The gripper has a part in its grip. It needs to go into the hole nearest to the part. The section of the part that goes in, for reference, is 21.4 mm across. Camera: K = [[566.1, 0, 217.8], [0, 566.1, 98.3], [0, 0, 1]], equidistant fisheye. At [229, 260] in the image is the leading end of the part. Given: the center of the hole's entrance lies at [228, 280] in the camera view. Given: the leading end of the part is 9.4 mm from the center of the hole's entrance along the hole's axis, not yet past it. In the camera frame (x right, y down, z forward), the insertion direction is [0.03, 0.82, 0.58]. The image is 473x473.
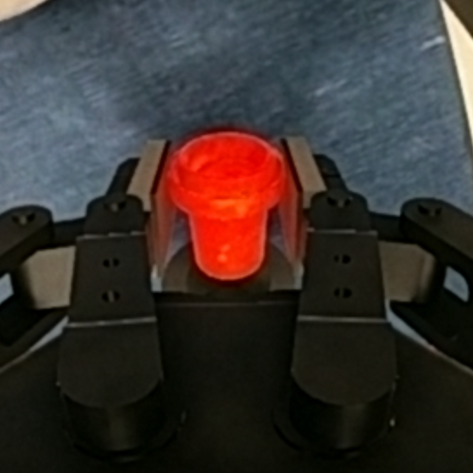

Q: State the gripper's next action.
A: Swing the part's rear end 11° toward the viewer, pivoting on its leading end. Then guide it straight in.
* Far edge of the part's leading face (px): [228, 240]
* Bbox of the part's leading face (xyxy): [197, 240, 261, 281]
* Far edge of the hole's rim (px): [227, 247]
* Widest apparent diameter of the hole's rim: 86 px
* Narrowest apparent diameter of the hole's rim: 68 px
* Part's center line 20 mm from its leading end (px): [227, 204]
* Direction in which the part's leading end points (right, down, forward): [0.04, 0.91, 0.41]
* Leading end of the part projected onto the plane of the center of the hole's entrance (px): [230, 279]
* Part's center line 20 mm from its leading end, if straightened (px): [228, 213]
